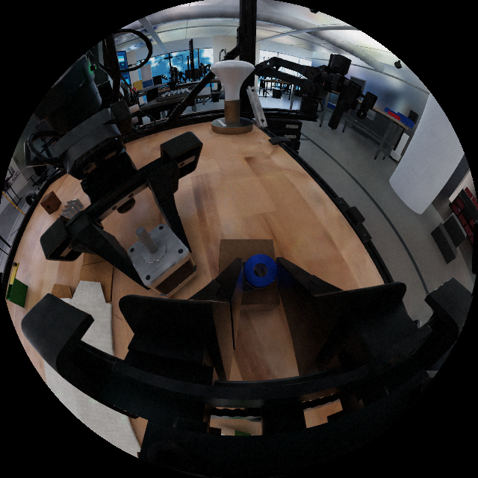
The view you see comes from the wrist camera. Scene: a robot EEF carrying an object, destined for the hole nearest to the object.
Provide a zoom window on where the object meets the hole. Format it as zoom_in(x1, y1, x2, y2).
zoom_in(210, 220, 310, 320)
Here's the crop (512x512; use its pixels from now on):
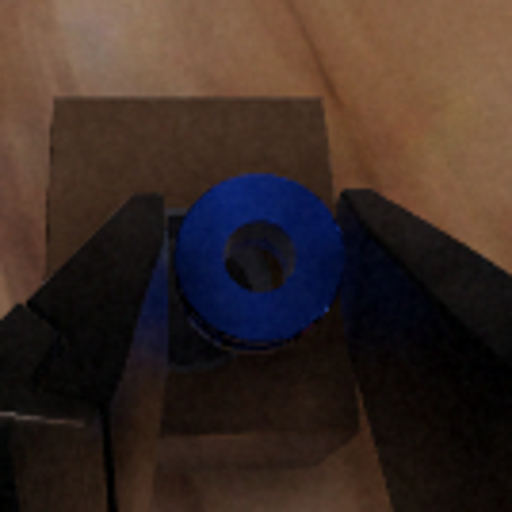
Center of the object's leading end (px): x=252, y=278
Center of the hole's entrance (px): x=184, y=287
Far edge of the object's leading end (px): x=268, y=206
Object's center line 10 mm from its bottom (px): x=257, y=263
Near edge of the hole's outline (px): x=164, y=361
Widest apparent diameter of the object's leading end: 152 px
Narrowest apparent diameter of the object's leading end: 149 px
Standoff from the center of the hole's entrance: 7 mm
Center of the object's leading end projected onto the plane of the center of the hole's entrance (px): x=245, y=297
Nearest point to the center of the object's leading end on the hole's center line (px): x=187, y=267
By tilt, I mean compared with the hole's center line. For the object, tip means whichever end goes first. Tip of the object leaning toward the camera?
No
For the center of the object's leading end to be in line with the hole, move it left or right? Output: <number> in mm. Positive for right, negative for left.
-9
